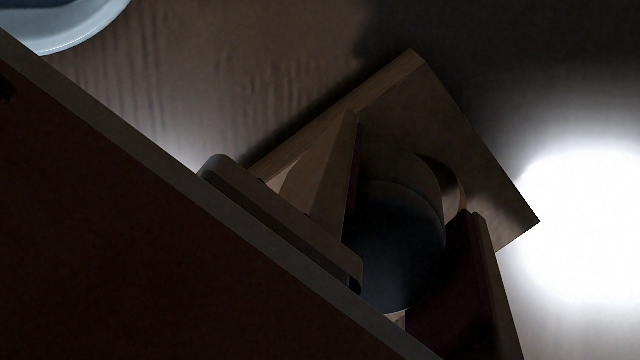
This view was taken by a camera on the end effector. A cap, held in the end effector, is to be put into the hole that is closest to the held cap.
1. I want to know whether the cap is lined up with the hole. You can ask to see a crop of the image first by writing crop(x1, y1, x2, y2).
crop(150, 0, 500, 350)
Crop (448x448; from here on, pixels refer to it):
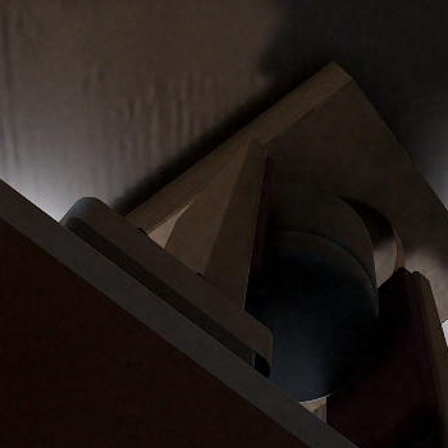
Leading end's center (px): x=290, y=259
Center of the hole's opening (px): x=329, y=269
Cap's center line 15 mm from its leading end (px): x=288, y=297
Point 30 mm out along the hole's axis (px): x=347, y=320
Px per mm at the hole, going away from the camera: 4.5
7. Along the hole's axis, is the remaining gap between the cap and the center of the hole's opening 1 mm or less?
No
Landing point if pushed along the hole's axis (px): x=283, y=231
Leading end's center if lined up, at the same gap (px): x=340, y=300
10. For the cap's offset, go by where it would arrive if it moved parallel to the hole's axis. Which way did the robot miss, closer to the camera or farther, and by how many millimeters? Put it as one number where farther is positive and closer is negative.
-11 mm
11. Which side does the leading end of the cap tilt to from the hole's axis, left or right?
Right
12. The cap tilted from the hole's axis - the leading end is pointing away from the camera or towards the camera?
Towards
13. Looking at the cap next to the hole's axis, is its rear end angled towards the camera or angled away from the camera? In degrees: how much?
7.3° away
